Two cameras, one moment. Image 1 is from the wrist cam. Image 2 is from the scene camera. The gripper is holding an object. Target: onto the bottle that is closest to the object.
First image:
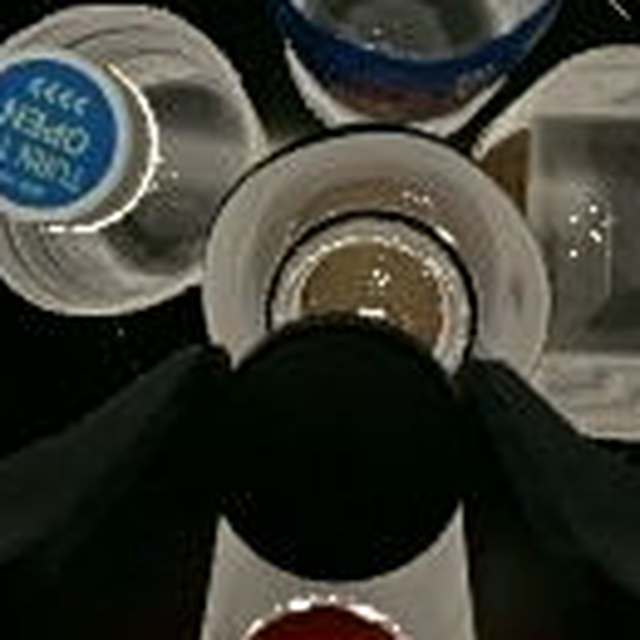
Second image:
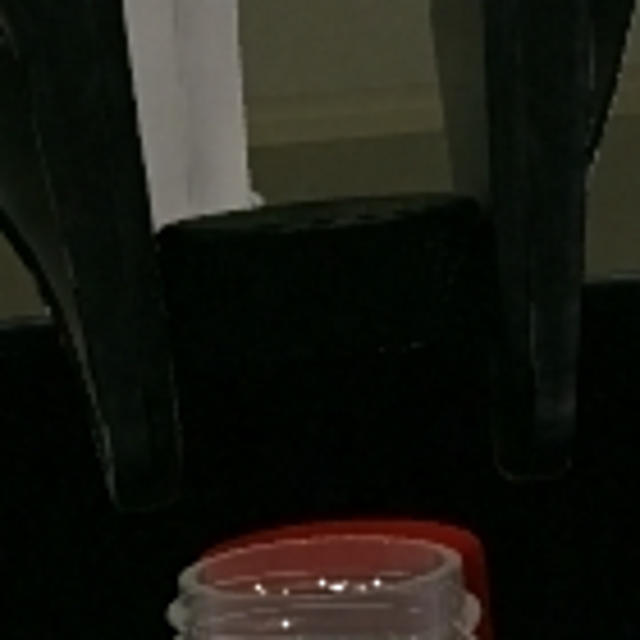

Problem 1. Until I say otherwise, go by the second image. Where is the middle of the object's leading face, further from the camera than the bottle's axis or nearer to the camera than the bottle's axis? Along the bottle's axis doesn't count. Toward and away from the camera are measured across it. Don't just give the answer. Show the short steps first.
Leading end at (326, 337), bottle at (319, 565)
Gap along the axis ≈ 18.3 mm
Pushed straight on, it lands at (342, 534)
Its miss has a component of 29.2 px further from the camera
Scale that way ≈ 2.37 px/mm
Offset = 29.2 / 2.37 = 12.3 mm
So: Further
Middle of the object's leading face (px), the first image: (339, 435)
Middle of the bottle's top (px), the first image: (369, 322)
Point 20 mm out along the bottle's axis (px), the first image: (367, 337)
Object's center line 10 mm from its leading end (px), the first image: (336, 454)
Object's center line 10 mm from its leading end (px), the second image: (316, 227)
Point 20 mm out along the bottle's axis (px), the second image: (300, 340)
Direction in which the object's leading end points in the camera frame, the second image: [0.10, 0.99, 0.13]
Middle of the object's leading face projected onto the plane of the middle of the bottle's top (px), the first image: (344, 411)
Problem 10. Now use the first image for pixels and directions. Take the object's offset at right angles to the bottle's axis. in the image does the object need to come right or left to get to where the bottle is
right
